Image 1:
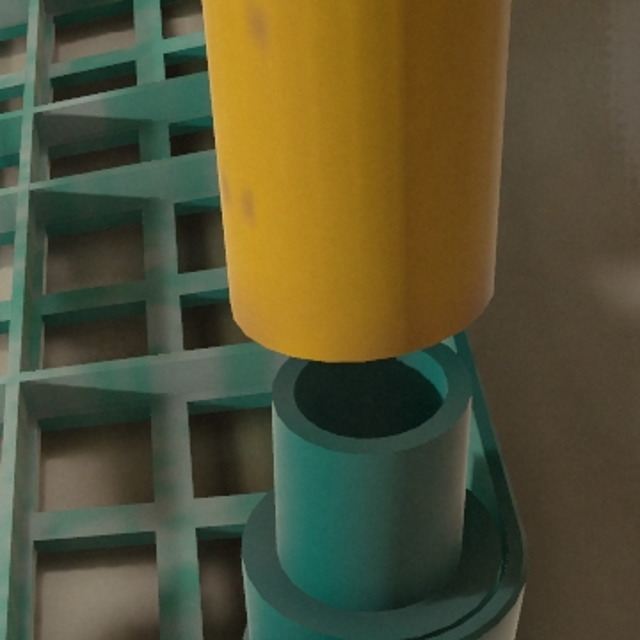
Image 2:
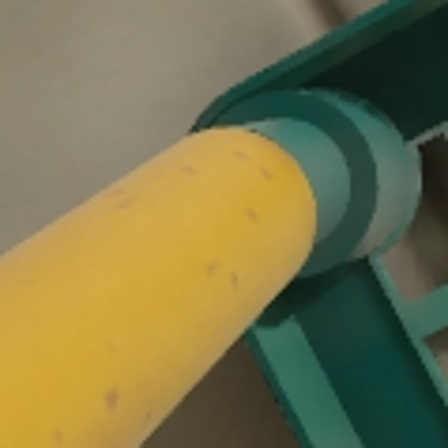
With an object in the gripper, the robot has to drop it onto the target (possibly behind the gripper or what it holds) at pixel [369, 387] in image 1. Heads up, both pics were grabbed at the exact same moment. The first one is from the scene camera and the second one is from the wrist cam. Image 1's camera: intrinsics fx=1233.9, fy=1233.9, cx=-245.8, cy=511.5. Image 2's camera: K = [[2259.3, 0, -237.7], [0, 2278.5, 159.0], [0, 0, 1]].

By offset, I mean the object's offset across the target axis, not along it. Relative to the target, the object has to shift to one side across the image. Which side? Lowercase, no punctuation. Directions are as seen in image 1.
right
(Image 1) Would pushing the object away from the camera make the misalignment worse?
Yes
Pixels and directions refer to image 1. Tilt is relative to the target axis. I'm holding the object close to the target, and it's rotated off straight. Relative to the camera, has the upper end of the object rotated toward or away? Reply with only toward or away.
away
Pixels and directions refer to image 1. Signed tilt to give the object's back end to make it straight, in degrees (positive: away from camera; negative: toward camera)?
-7°
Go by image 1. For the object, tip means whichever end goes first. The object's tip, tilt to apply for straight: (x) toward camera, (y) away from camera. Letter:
y
